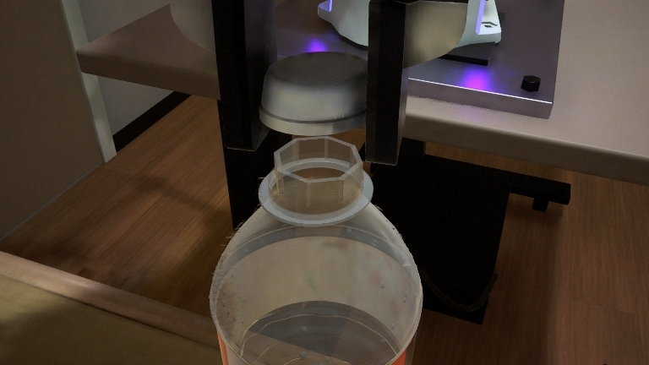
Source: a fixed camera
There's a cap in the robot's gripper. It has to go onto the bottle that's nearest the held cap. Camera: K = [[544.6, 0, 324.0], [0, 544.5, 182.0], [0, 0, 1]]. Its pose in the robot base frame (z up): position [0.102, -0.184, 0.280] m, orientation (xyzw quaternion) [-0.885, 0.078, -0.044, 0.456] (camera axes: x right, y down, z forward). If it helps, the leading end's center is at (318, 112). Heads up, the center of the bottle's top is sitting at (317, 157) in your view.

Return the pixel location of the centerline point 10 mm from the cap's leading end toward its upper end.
(318, 74)
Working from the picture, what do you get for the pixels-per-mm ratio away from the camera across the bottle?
2.0
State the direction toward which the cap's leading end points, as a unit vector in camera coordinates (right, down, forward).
[0.00, 0.86, 0.52]
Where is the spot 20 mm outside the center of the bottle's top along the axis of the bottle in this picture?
(317, 88)
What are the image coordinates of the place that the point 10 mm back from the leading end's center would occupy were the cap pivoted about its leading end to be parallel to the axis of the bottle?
(318, 75)
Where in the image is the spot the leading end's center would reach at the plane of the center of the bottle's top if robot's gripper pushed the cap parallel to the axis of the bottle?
(318, 158)
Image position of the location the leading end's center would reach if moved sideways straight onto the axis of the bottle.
(317, 111)
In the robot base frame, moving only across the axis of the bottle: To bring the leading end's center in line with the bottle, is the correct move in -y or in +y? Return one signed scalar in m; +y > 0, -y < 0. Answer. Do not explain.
0.0006
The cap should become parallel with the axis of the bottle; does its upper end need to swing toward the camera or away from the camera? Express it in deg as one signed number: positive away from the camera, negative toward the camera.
-4.3
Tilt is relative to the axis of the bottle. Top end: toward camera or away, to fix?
toward
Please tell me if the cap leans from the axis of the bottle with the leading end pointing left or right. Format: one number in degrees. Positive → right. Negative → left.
0.5
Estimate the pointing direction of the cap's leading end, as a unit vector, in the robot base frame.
[0.00, -0.07, -1.00]
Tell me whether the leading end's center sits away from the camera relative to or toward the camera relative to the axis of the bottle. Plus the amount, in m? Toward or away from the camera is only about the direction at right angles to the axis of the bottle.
0.0006 m toward
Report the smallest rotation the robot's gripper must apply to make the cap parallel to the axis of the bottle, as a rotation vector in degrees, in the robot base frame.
[4, 0, 0]
